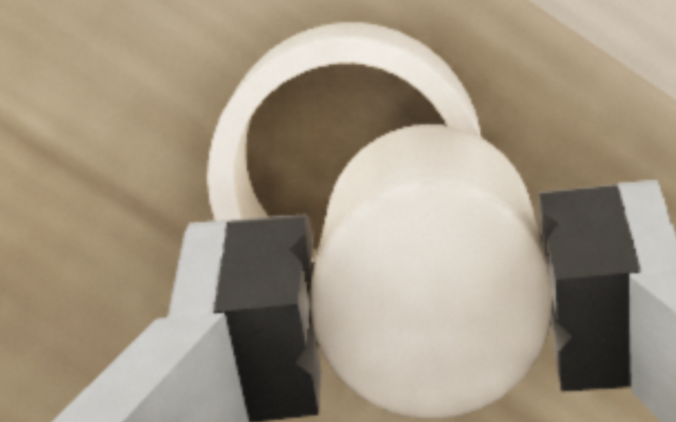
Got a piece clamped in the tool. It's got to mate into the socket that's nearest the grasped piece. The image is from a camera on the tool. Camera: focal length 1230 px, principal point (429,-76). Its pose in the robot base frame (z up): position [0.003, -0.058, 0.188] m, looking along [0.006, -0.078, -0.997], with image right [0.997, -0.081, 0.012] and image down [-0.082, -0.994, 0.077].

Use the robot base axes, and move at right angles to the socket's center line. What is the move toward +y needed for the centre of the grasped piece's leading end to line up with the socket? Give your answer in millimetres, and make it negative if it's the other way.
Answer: +6.9
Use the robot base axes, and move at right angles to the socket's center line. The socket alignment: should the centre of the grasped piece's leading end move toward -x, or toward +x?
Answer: -x
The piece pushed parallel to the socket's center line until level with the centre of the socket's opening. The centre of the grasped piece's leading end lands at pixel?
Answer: (429,217)
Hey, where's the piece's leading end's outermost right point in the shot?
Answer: (532,230)
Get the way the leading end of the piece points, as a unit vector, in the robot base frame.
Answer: [0.01, 0.01, -1.00]
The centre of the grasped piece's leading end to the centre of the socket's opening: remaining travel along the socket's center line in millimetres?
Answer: 3.0 mm
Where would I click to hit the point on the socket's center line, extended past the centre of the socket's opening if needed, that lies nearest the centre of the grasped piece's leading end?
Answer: (345,182)
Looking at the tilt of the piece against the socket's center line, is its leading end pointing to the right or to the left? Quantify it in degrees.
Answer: 0 degrees
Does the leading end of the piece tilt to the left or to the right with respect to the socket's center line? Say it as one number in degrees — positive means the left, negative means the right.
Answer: 0
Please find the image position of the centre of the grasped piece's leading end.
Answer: (429,223)
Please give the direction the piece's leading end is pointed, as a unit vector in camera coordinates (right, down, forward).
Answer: [-0.01, -0.08, 1.00]
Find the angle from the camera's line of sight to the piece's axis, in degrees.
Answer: 19
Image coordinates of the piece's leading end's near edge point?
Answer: (437,123)
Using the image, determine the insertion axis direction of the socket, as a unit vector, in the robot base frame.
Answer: [0.00, 0.00, -1.00]
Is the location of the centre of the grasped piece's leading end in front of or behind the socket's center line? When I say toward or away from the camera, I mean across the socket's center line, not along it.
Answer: Behind
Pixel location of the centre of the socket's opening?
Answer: (346,176)
